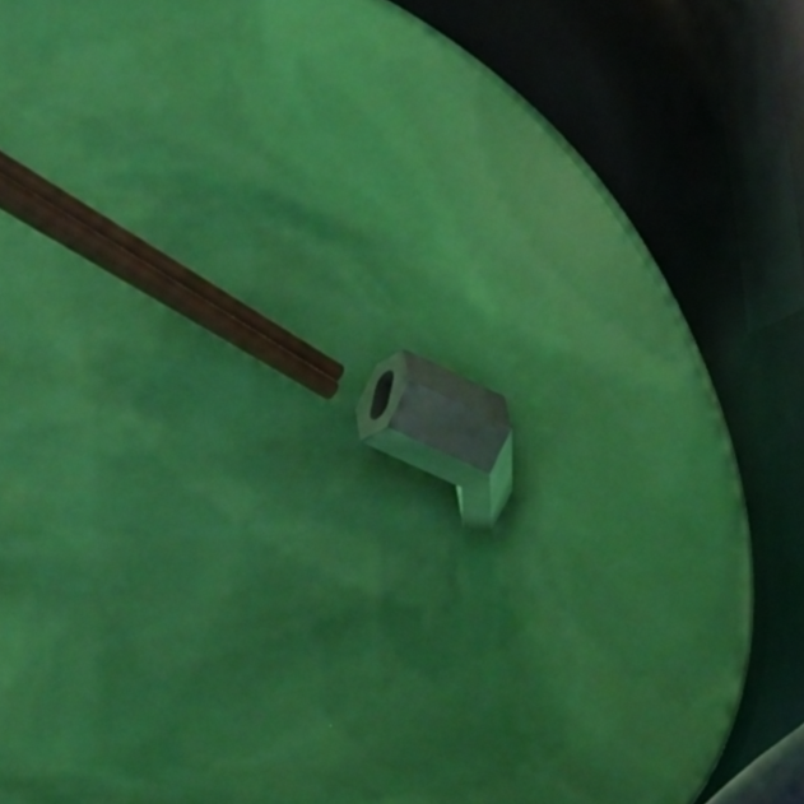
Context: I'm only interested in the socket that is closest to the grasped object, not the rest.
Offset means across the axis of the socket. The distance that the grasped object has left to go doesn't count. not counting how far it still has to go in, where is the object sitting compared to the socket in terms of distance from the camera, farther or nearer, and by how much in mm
farther, 3.4 mm
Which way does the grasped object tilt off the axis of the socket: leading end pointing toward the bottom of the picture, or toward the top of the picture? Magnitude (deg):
Down, 6 degrees
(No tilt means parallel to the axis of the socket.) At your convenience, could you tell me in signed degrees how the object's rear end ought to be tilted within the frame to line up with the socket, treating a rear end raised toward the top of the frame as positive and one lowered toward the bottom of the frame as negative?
-6°
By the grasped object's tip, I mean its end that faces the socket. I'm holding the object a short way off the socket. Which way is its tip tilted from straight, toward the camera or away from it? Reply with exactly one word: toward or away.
toward
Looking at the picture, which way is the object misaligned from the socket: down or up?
Down
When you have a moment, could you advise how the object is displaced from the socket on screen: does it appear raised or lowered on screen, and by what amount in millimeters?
Lowered, 1.6 mm
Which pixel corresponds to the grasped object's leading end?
(336, 383)
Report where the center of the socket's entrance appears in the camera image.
(381, 394)
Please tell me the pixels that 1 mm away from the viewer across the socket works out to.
2.3
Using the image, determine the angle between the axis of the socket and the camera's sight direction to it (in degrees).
65 degrees
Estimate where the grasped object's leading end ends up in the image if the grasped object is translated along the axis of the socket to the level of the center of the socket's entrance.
(371, 399)
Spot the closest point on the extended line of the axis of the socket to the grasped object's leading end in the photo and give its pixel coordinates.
(346, 378)
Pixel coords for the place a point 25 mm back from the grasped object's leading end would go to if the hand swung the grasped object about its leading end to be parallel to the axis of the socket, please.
(221, 330)
